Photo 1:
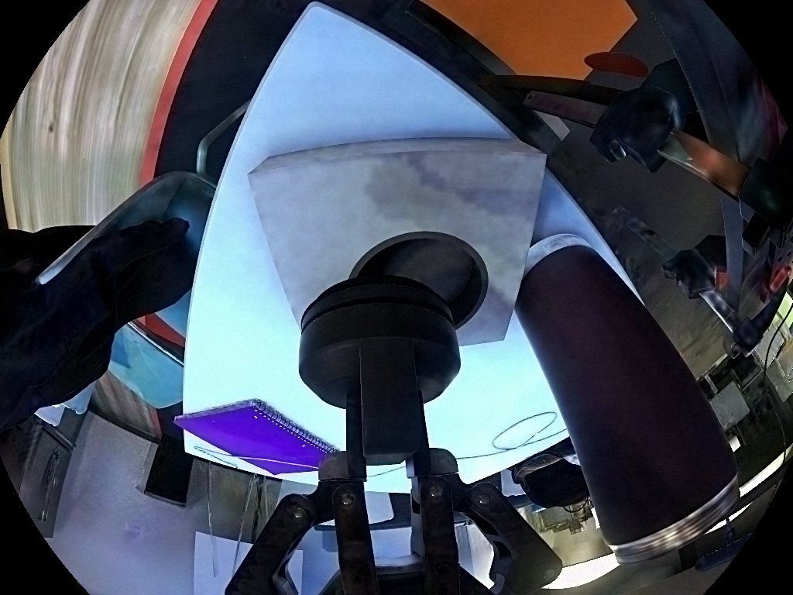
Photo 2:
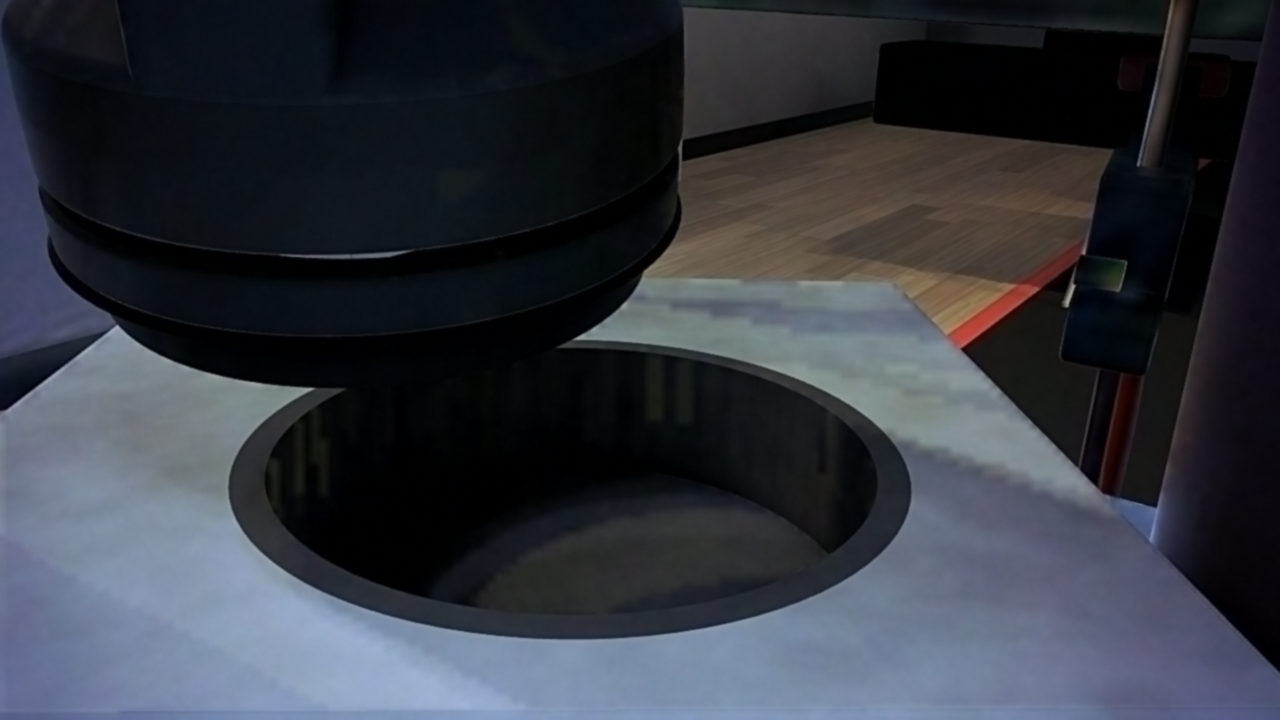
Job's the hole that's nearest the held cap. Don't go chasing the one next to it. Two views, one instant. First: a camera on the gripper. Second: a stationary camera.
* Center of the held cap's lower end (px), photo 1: (377,319)
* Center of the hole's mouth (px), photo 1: (418,295)
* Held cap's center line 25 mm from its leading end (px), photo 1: (379,362)
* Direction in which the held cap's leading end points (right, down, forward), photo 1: [-0.09, -0.79, 0.61]
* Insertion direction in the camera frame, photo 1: [-0.09, -0.66, 0.75]
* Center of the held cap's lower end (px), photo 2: (386,247)
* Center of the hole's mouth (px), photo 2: (576,446)
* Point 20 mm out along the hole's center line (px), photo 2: (579,305)
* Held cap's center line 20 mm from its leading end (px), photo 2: (372,100)
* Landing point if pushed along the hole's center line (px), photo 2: (395,419)
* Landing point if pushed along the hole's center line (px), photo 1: (375,288)
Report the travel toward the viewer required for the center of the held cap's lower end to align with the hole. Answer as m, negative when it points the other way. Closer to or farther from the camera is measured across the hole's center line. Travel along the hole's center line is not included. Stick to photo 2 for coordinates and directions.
0.0109
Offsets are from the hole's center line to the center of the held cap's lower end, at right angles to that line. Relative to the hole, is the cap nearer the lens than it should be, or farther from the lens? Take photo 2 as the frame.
Farther
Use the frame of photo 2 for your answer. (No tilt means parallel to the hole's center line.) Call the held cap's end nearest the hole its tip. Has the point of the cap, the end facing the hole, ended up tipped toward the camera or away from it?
Away from it
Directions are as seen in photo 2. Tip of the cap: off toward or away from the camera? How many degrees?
Away, 11.1°
